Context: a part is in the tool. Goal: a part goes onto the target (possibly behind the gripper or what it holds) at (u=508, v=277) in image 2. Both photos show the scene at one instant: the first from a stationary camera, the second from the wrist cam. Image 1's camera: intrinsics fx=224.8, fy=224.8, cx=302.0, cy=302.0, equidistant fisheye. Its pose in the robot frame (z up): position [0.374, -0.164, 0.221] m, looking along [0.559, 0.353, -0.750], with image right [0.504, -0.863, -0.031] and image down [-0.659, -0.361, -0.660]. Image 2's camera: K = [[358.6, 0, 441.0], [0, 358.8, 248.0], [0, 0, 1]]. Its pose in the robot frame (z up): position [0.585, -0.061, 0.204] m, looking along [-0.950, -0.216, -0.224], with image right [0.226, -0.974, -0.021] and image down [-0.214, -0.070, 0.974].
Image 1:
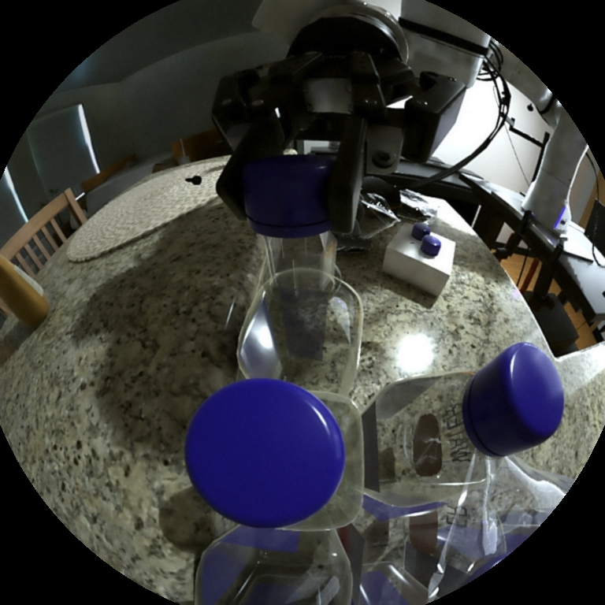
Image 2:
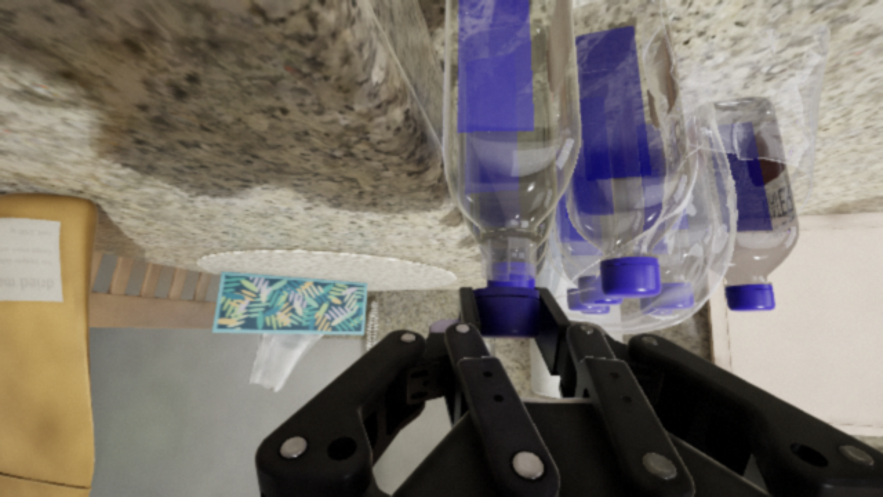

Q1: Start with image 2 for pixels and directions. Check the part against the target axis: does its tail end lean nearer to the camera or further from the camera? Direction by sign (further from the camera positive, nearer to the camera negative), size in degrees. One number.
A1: -3.3
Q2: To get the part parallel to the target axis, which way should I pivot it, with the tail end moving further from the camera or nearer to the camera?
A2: Further
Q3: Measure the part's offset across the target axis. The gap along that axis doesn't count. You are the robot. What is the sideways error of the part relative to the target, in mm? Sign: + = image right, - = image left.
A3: -2.2 mm
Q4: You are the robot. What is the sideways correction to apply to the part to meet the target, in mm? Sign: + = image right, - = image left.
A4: +2.2 mm
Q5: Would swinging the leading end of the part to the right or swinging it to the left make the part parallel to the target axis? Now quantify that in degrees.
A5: Right, 0.3°
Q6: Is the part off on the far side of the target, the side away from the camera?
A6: No
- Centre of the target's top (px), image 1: (299, 238)
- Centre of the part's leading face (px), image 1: (293, 216)
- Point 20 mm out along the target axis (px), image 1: (297, 183)
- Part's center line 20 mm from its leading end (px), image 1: (291, 159)
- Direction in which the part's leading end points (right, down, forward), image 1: [0.02, 0.70, 0.71]
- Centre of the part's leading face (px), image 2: (504, 292)
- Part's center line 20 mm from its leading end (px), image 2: (505, 337)
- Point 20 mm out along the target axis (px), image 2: (509, 321)
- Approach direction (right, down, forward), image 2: [0.02, -0.97, 0.22]
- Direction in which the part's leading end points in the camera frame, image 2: [0.02, -0.96, 0.28]
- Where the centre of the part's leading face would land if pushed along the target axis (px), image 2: (503, 276)
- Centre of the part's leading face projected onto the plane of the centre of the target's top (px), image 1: (294, 234)
